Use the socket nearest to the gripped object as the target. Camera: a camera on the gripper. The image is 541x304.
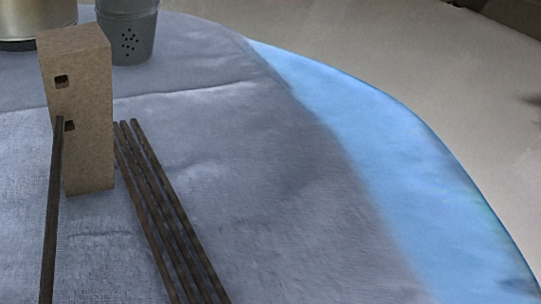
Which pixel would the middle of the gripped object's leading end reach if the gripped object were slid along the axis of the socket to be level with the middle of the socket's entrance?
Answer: [59, 114]
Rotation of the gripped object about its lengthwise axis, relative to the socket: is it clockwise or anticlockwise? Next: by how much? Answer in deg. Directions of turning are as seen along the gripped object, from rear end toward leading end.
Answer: Can't tell exactly from this view: probably between 21° clockwise and 9° anticlockwise. A closer look or another angle would help.
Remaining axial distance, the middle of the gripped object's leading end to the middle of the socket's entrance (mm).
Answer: 3.1 mm
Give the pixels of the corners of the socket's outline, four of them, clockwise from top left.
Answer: [61, 121], [73, 119], [75, 129], [62, 132]
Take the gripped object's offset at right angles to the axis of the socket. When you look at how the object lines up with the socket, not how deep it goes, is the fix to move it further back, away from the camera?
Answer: Yes
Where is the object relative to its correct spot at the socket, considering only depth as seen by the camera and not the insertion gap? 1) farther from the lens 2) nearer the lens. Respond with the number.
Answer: 2
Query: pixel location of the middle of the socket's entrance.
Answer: [68, 125]
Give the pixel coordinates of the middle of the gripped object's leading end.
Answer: [60, 117]
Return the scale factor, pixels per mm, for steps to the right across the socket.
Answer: 1.5
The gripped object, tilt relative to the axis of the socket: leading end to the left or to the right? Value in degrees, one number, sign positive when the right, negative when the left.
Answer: 13
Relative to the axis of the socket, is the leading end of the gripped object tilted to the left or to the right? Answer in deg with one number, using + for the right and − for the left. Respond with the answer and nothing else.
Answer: 13
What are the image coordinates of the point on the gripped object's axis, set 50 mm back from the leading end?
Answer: [54, 186]
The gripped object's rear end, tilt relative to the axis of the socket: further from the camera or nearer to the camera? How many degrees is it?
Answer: further, 11°
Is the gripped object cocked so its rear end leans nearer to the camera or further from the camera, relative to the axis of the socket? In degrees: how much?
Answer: further, 11°
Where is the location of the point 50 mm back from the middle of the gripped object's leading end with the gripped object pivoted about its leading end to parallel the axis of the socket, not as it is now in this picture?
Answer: [72, 172]
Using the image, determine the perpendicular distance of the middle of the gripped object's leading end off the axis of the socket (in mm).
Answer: 10.7 mm
